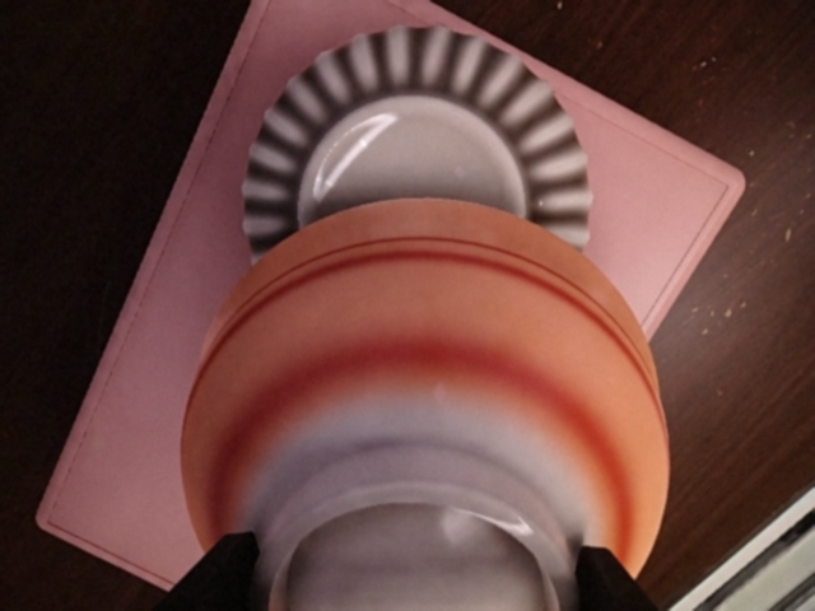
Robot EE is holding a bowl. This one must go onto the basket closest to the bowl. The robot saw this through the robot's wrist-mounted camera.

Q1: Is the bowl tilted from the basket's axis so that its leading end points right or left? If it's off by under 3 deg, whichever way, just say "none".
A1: none
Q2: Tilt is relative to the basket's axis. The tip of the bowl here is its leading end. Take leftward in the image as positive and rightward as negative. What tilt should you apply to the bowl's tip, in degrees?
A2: -2.3°
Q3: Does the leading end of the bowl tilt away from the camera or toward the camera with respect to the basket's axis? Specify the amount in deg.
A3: Toward, 7.5 deg
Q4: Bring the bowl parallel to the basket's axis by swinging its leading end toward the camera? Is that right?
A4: No
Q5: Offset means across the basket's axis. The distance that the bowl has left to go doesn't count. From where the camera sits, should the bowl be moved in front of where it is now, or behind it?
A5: behind
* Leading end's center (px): (422, 426)
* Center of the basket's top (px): (357, 369)
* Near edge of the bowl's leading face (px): (495, 207)
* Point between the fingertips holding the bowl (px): (414, 572)
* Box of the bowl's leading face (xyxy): [199, 197, 655, 603]
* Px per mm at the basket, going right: 2.5
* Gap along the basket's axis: 8.03 cm
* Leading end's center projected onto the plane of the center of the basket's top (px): (428, 345)
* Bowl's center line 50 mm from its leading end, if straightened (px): (414, 545)
